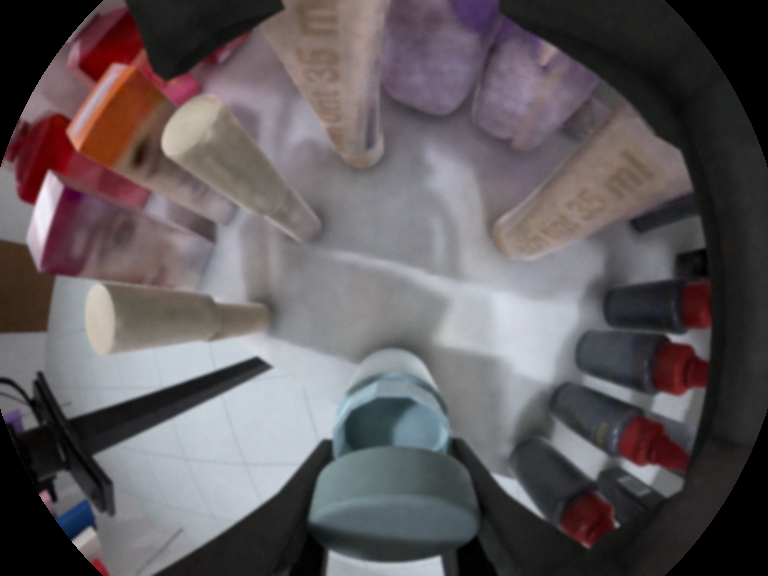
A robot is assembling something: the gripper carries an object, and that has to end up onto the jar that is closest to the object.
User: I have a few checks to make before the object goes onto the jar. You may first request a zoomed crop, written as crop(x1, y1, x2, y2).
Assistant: crop(270, 306, 540, 576)
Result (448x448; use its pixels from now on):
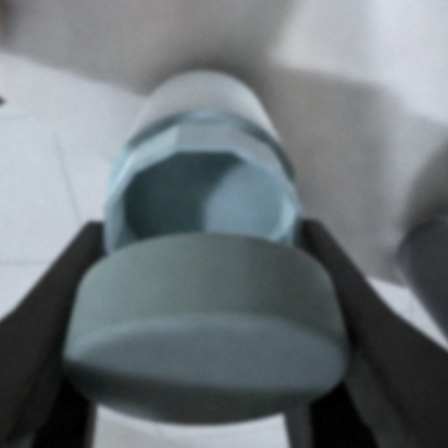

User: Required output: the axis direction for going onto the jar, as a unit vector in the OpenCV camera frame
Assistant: [0.03, 0.06, 1.00]

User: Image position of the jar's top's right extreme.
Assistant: (302, 228)

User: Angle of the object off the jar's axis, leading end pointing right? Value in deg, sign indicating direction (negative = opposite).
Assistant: -1

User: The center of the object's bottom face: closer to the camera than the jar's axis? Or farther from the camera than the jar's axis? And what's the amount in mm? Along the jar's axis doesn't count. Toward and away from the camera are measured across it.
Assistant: 9.8 mm farther

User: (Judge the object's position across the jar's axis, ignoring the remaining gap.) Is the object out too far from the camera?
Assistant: Yes

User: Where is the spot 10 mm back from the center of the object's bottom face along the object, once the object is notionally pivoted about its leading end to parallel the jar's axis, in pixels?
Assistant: (205, 345)

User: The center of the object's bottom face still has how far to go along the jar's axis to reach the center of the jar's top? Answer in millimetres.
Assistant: 9.7 mm

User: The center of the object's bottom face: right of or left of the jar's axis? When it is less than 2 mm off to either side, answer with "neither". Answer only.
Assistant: neither

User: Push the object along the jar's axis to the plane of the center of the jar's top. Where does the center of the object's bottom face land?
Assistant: (205, 277)

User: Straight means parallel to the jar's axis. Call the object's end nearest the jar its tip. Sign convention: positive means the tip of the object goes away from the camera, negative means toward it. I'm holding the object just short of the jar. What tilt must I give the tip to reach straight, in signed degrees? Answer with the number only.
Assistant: 18

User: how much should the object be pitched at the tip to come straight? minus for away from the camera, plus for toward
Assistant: -18°

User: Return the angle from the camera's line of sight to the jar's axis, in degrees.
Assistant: 29

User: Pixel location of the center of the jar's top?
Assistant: (202, 233)

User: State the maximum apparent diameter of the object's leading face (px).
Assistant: 251

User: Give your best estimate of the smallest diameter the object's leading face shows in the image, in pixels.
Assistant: 131

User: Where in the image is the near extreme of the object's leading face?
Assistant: (206, 227)

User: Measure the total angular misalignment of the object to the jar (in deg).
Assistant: 18
